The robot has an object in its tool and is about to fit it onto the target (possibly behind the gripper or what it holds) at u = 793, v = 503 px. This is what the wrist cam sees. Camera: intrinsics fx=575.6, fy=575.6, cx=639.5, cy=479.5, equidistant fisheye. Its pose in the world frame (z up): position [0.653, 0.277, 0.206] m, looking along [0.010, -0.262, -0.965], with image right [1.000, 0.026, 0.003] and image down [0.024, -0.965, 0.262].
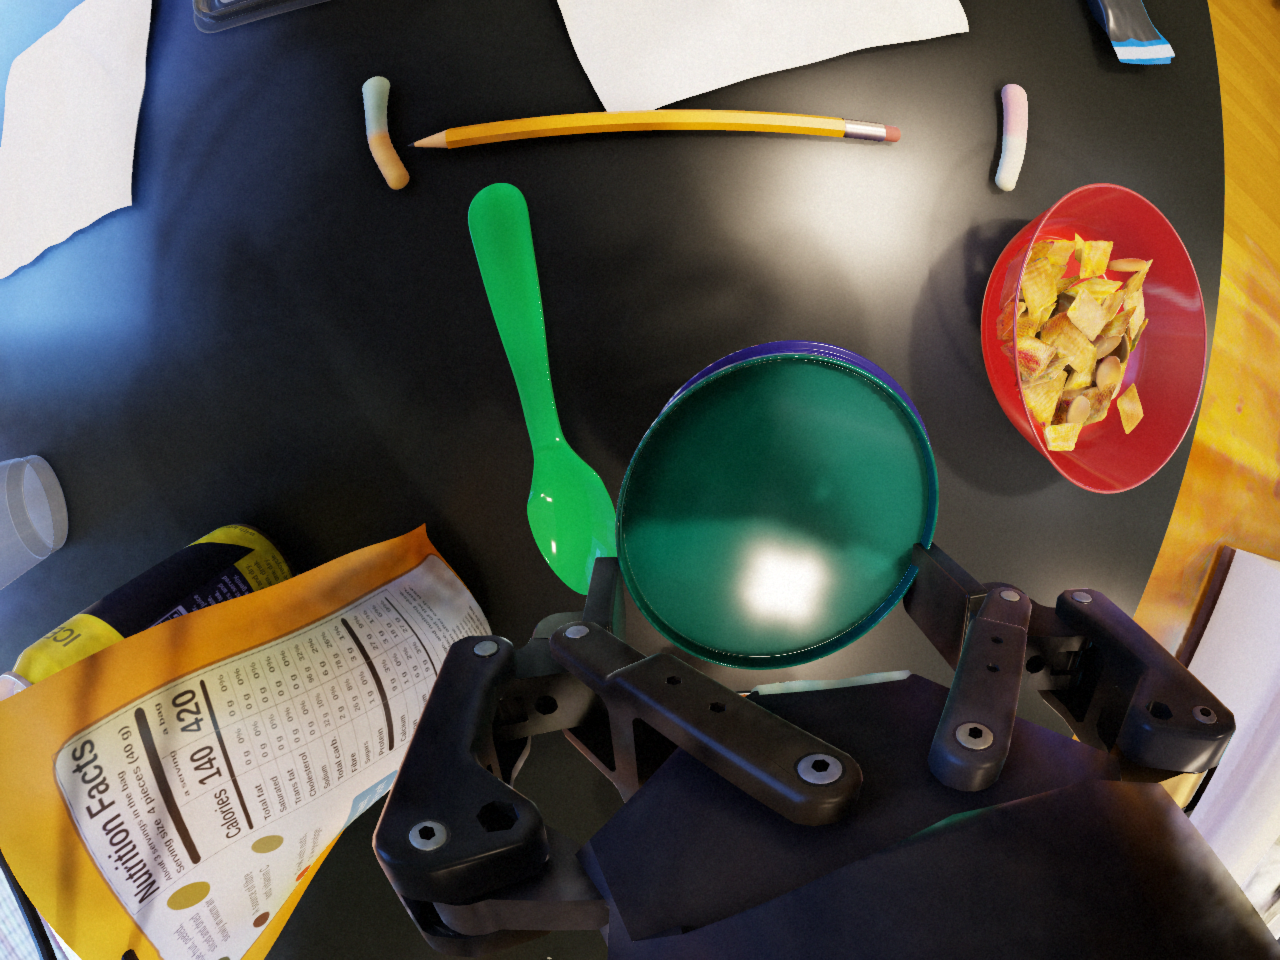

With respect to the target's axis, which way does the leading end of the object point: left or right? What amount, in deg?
Right, 1 deg

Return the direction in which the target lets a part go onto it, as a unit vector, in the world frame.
[0.00, 0.00, -1.00]

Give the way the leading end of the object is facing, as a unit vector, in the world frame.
[0.01, 0.02, -1.00]

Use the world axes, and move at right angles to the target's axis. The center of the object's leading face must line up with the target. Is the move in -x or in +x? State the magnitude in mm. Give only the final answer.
+x, 4 mm

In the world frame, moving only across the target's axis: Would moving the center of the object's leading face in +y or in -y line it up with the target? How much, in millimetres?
+y, 3 mm

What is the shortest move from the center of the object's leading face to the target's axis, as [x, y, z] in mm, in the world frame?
[3.9, 2.9, 0.0]

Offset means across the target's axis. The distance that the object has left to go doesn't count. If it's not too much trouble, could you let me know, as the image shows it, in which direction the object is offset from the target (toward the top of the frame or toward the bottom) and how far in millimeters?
Toward the bottom of the frame, 3 mm

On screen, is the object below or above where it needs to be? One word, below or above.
below

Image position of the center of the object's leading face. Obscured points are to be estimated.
[782, 518]

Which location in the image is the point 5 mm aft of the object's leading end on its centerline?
[786, 524]

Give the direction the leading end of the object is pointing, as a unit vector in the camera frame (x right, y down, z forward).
[0.01, -0.28, 0.96]

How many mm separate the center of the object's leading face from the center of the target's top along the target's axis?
4 mm

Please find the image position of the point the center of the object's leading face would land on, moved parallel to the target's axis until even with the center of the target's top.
[778, 513]

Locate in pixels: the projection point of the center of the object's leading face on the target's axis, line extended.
[796, 508]
